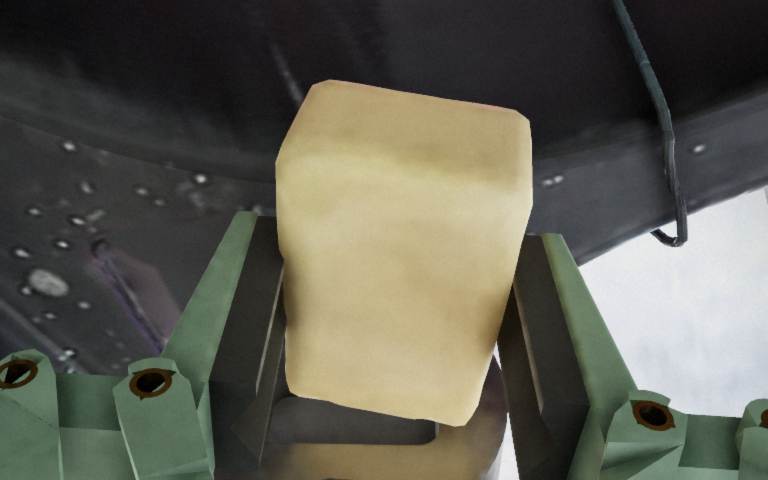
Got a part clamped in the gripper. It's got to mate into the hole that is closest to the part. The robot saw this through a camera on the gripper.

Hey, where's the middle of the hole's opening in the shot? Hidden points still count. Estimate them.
(347, 391)
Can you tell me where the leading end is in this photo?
(385, 371)
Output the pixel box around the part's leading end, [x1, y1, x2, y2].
[288, 317, 474, 432]
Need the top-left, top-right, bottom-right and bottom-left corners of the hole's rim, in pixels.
(266, 344), (437, 346), (440, 445), (246, 442)
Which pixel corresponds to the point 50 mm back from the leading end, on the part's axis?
(405, 217)
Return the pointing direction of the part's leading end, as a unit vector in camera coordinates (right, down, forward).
[-0.08, 0.75, 0.66]
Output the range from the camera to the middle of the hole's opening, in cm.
19.4 cm
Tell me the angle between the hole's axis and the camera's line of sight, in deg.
38 degrees
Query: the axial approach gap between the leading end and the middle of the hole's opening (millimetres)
8.9 mm
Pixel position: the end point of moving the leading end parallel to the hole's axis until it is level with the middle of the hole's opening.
(386, 393)
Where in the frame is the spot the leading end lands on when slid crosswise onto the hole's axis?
(345, 369)
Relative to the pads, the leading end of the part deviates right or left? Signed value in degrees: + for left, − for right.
0
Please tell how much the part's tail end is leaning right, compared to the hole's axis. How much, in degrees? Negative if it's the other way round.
+6
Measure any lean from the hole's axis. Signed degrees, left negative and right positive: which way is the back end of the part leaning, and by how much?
+6°
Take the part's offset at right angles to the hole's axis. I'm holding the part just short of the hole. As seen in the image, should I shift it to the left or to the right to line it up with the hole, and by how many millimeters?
To the left, 10.0 mm
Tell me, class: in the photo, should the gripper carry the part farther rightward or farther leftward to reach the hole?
It should carry it farther leftward.
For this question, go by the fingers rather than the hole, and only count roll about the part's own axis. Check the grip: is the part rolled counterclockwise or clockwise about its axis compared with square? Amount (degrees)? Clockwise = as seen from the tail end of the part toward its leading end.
Clockwise, 8 degrees
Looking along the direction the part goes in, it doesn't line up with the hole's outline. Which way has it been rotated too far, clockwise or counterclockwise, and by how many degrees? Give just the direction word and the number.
clockwise 8
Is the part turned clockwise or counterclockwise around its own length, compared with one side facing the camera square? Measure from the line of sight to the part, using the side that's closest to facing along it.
Clockwise
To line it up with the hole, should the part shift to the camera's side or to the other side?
the other side
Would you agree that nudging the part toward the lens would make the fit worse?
Yes
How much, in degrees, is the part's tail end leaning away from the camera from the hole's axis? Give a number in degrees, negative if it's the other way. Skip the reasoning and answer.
-1
